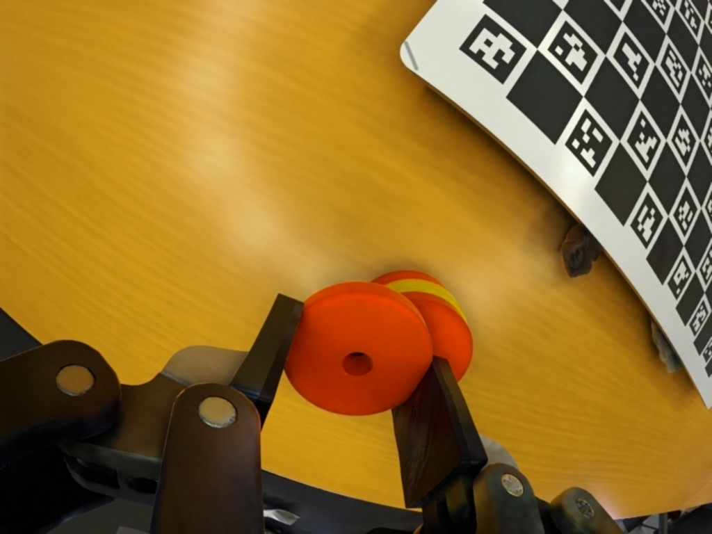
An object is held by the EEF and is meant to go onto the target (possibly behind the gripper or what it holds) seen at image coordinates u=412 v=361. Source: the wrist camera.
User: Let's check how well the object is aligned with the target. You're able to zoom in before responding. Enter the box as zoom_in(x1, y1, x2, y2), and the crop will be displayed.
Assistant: zoom_in(220, 30, 650, 460)
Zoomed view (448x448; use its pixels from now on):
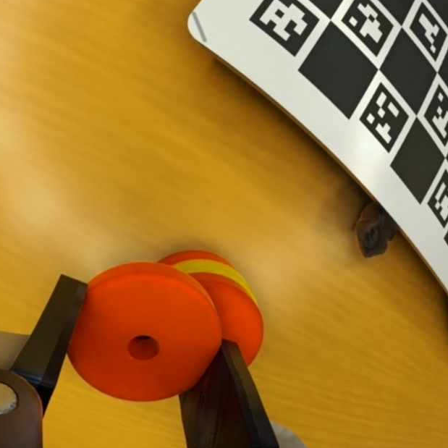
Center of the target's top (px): (200, 345)
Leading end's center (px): (142, 327)
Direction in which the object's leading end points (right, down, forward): [-0.01, -0.34, 0.94]
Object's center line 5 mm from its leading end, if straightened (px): (142, 338)
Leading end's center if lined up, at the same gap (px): (201, 351)
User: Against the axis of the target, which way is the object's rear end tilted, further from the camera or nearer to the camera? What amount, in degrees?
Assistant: 1 deg nearer
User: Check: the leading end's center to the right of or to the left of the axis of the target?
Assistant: Left
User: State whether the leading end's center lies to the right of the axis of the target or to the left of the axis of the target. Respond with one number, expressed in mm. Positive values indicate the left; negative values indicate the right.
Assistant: 15
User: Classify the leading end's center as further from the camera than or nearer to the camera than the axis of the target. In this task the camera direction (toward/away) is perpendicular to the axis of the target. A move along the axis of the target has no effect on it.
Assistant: Nearer
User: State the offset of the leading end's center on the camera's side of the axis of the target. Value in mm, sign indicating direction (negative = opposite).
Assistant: 11
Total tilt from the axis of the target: 1 deg
